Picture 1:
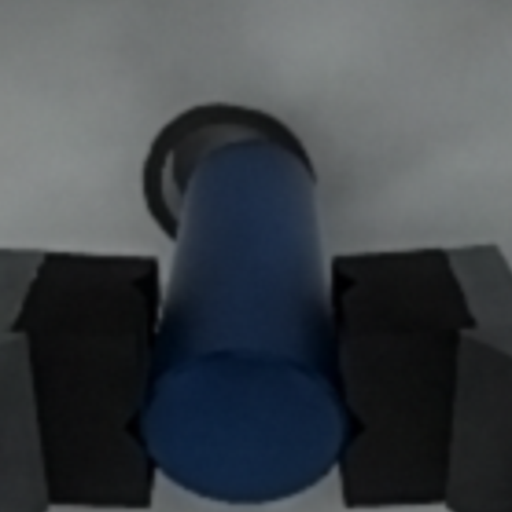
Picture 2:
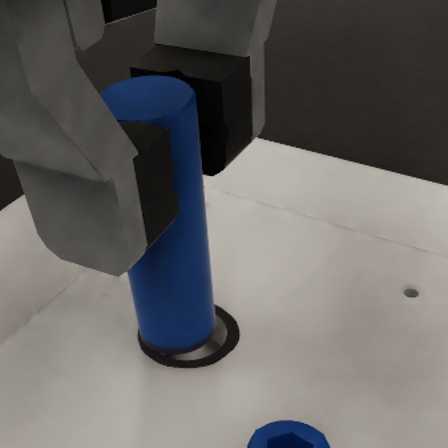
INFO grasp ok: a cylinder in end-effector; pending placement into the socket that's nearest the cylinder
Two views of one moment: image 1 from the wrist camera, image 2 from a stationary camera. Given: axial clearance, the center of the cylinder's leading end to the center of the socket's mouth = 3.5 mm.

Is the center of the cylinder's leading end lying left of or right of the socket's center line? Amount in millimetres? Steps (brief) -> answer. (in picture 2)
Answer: Leading end at [177, 328], socket at [187, 332]
Gap along the axis ≈ 3.5 mm
Pushed straight in, it lands at [178, 340]
Its miss has a component of 9.2 px left
Scale that way ≈ 4.65 px/mm
Offset = 9.2 / 4.65 = 2.0 mm
Answer: left, 2.0 mm

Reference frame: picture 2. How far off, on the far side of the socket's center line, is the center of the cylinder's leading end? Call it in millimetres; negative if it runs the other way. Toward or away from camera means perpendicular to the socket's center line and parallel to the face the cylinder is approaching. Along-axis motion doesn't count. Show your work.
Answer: Picture 2: leading end at [177, 328], socket at [187, 332]
Picture 1: leading end at [251, 198], socket at [229, 186]
Let g be the gap along the axis, d the offset away from picture 2's camera, and s the offset to the right in picture 2
s ≈ -2.0 mm
In picture 2 it looks 0.9 mm out along the axis: 0.74 g + 0.67 d + 0.01 s = 0.9
In picture 1 it looks 3.1 mm across the axis (right is positive): -0.65 d - 0.76 s = 3.1
Solving: g = 3.4 mm, d = -2.4 mm
Answer: -2.4

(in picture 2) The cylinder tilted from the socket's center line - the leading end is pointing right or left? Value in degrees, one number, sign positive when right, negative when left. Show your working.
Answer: Leading end at [177, 328]
30 mm back along its center line: [161, 206]
If it were straight, that would be at [172, 202]
The difference has a component of 10.5 px left
At about 5.63 px/mm, that's 10.5 / 5.63 = 1.9 mm
Its tail end leans asin(1.9 / 30) = 4° that way, so its leading end points right
Answer: +4

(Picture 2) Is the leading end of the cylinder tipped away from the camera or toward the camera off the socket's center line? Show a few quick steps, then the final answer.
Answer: Leading end at [177, 328]
30 mm back along its center line: [161, 206]
If it were straight, that would be at [172, 202]
The difference has a component of 3.6 px toward the camera
At about 3.03 px/mm, that's 3.6 / 3.03 = 1.2 mm
Its tail end leans asin(1.2 / 30) = 2° that way, so its leading end points away from the camera
Answer: away
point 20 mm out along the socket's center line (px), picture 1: [210, 246]
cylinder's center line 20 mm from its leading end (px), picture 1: [249, 267]
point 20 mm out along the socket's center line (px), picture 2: [184, 256]
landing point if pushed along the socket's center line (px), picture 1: [253, 189]

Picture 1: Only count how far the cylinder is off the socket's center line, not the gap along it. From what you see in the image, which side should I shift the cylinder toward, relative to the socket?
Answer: The left

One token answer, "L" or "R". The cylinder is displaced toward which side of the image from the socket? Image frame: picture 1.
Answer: R

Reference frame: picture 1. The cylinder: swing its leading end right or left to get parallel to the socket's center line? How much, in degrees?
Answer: right, 4°
